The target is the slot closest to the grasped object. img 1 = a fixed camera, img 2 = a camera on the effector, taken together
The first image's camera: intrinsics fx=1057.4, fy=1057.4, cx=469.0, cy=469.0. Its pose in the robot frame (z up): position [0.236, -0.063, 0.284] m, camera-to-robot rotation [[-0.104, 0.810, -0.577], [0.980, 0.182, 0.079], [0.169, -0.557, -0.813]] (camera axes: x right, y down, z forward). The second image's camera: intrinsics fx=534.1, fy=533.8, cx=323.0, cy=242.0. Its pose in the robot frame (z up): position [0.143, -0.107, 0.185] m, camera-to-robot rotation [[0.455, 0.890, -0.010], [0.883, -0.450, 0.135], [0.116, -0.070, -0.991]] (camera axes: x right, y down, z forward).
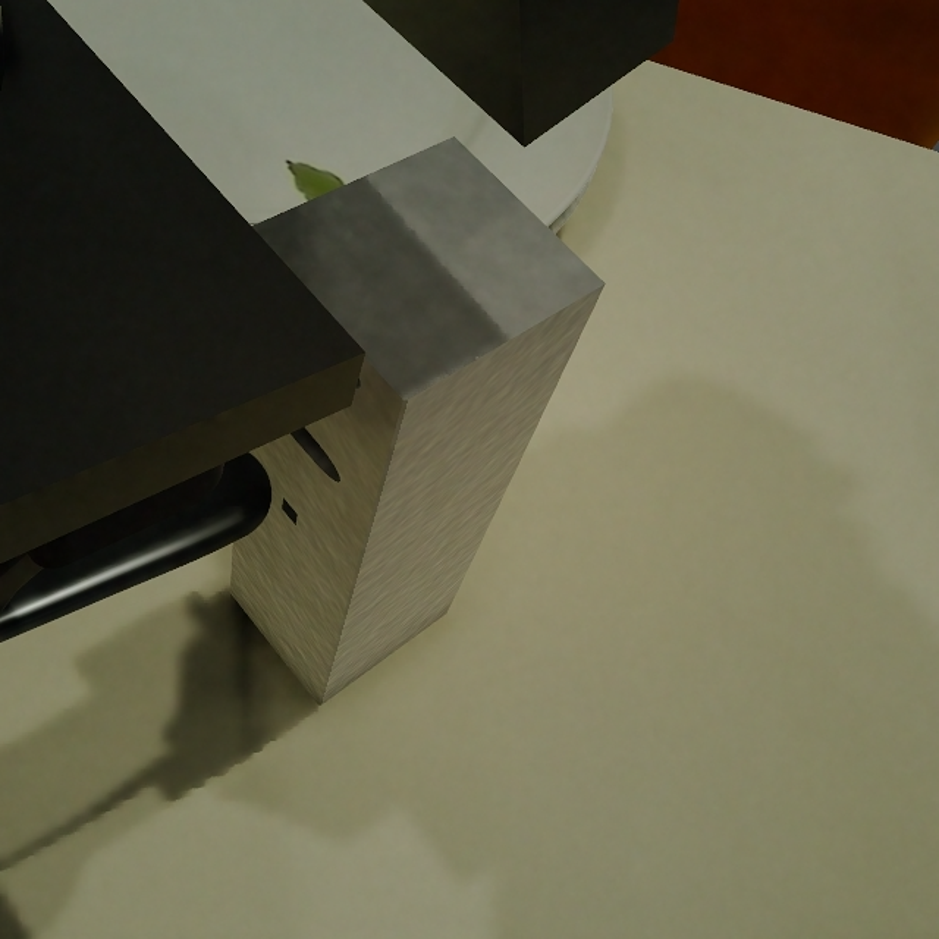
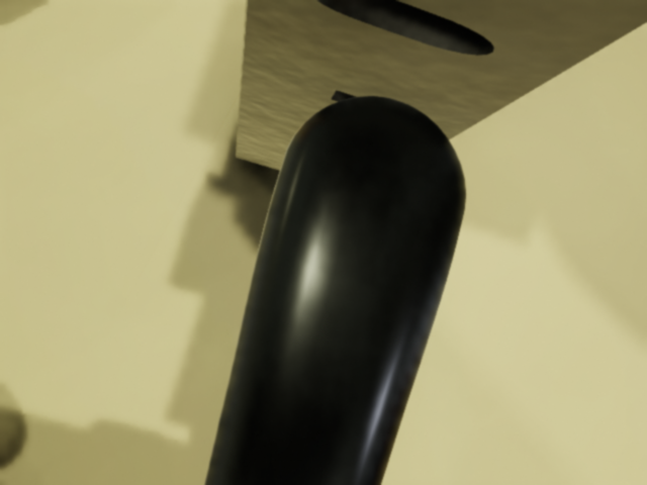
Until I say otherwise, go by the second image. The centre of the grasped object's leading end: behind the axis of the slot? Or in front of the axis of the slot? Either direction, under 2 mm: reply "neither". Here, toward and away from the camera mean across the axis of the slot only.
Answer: neither

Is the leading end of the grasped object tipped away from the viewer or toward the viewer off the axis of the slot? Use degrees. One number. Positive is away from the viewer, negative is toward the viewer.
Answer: +5

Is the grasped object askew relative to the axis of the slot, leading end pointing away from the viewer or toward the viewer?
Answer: Away
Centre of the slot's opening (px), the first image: (300,434)
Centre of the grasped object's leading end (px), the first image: (261,464)
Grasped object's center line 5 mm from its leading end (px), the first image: (237,476)
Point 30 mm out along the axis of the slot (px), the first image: (156,516)
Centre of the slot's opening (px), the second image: (401,19)
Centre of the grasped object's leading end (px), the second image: (397,101)
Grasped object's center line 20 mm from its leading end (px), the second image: (355,269)
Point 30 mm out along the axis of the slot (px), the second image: (337,267)
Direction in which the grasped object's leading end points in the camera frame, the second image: [0.25, -0.95, 0.19]
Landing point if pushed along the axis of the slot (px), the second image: (418,21)
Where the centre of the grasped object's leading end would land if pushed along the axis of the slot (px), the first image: (306,438)
